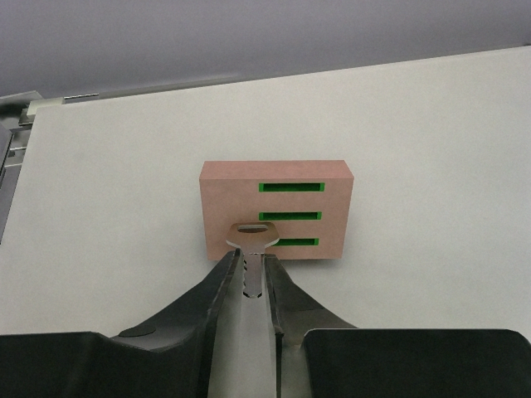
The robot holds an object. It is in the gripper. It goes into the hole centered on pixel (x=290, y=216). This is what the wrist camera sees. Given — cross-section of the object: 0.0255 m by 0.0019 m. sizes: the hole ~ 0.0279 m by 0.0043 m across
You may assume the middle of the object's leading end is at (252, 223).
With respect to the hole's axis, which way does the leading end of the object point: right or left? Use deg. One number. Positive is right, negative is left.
0
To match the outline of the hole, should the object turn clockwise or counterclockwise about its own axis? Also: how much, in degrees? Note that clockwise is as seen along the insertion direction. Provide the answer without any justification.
Clockwise, 1°
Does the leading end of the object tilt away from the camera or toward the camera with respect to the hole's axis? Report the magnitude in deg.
Away, 1°
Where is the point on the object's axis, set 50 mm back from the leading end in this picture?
(252, 296)
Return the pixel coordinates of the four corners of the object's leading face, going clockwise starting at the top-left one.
(232, 222), (273, 221), (273, 224), (232, 225)
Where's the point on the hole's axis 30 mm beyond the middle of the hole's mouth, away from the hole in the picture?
(296, 253)
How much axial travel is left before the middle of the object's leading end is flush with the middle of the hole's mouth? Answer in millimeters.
3 mm
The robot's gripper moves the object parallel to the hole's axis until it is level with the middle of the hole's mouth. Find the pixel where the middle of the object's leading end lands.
(252, 220)
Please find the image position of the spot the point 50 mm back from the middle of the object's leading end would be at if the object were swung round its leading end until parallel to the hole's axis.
(252, 298)
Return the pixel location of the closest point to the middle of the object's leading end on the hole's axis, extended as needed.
(290, 219)
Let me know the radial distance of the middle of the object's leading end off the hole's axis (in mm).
19 mm
